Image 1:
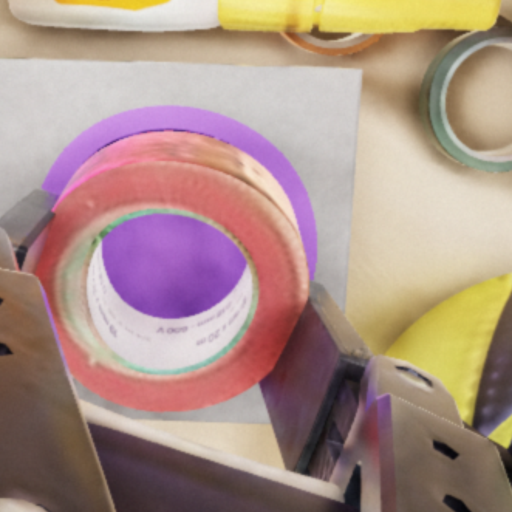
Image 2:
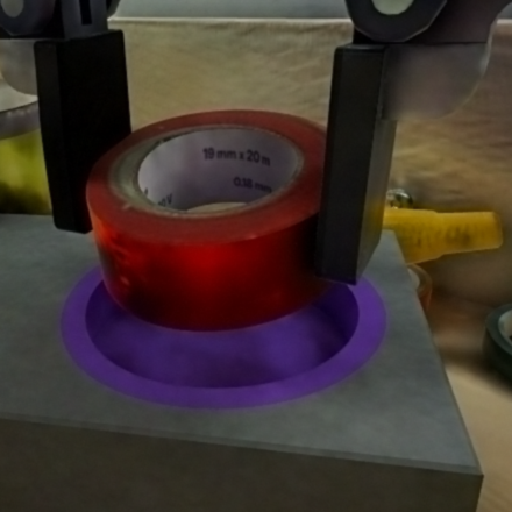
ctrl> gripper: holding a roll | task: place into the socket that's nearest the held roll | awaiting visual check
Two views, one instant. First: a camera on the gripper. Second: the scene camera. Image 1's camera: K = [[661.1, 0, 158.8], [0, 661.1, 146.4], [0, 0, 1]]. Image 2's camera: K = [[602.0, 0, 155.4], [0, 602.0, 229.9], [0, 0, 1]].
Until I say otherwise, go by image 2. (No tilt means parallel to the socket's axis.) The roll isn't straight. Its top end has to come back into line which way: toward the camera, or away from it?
away

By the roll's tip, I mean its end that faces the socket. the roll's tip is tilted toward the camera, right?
no

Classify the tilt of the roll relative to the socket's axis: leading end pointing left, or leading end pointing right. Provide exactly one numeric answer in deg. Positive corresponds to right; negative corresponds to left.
5

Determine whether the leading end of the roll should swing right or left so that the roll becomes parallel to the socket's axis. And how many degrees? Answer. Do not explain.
left, 5°

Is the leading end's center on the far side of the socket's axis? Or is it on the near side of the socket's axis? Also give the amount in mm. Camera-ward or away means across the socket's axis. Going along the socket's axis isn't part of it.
far side, 4.1 mm

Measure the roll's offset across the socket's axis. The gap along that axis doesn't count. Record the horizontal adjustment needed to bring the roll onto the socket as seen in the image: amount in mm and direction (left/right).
1.0 mm left

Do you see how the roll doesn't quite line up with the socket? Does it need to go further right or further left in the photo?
It needs to go further left.

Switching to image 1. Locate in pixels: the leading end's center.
(172, 251)

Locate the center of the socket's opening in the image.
(169, 255)

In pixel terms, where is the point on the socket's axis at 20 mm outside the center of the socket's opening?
(168, 287)

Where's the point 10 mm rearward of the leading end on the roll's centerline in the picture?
(168, 276)

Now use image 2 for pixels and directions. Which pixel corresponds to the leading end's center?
(221, 244)

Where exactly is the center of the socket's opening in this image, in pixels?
(216, 300)

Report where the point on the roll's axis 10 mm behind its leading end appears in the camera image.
(216, 202)

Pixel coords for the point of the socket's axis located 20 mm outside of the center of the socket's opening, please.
(216, 208)

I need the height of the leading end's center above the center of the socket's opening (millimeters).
10.7 mm

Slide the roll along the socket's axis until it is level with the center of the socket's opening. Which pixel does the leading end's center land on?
(221, 291)

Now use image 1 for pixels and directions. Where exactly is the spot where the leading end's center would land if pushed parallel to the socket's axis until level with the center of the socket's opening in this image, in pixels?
(171, 237)

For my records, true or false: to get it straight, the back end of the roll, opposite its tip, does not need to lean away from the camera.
True

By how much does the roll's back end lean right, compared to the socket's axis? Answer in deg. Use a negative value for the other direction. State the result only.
-4

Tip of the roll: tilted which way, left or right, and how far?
4° to the right
